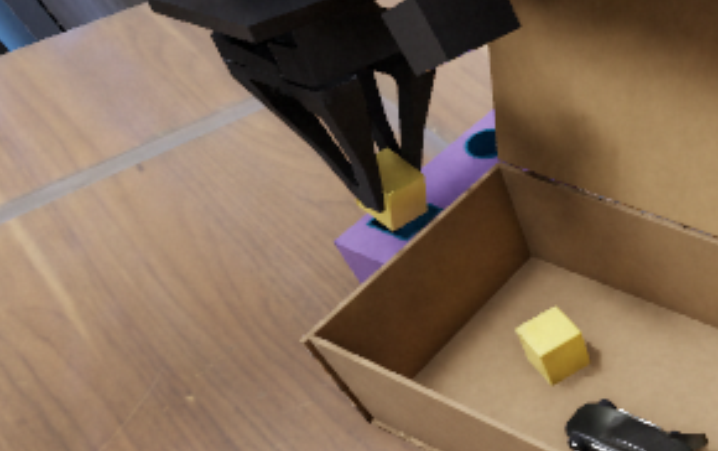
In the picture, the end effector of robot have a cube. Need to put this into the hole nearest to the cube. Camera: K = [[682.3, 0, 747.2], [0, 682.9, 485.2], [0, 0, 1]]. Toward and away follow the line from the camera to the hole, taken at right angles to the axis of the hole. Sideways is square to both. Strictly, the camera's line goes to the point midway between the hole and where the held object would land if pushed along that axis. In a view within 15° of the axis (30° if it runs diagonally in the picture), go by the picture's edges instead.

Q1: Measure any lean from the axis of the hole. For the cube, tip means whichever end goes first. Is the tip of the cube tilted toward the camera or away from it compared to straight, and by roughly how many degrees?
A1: Away from the camera, 12°
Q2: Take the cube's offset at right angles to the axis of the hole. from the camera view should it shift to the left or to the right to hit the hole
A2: to the right
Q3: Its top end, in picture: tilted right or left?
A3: right
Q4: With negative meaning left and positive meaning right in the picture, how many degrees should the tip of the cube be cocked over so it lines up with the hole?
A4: 16°
